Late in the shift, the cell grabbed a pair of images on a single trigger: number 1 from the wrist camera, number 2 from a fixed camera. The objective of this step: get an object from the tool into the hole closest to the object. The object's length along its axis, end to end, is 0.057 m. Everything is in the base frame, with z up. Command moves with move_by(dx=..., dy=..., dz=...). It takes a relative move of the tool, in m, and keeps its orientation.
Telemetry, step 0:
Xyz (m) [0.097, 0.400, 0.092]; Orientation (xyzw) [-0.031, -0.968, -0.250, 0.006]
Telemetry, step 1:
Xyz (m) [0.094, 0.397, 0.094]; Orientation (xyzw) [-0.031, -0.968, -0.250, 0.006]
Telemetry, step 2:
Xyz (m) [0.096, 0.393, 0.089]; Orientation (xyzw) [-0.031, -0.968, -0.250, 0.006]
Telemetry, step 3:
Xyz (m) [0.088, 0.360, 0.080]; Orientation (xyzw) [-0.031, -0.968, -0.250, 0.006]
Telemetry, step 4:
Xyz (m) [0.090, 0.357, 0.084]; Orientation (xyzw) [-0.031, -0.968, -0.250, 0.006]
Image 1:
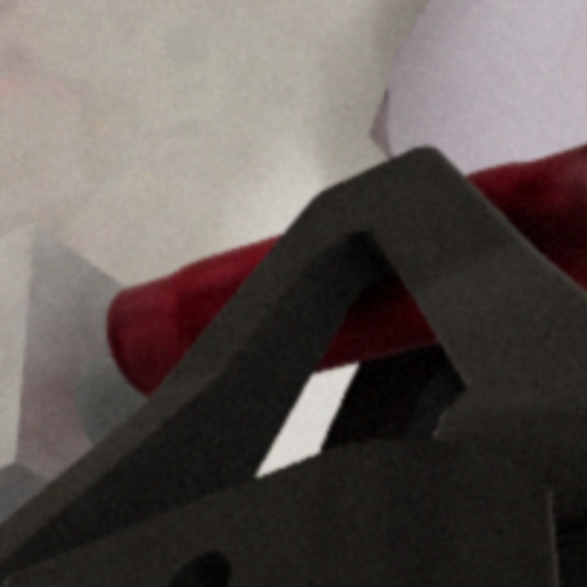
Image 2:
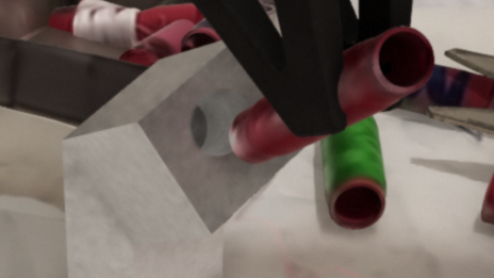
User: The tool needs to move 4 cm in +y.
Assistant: move_by(dx=0.000, dy=0.040, dz=0.000)

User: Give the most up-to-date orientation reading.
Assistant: [-0.031, -0.968, -0.250, 0.006]

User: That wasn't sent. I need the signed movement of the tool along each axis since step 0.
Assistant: [-0.007, -0.043, -0.008]
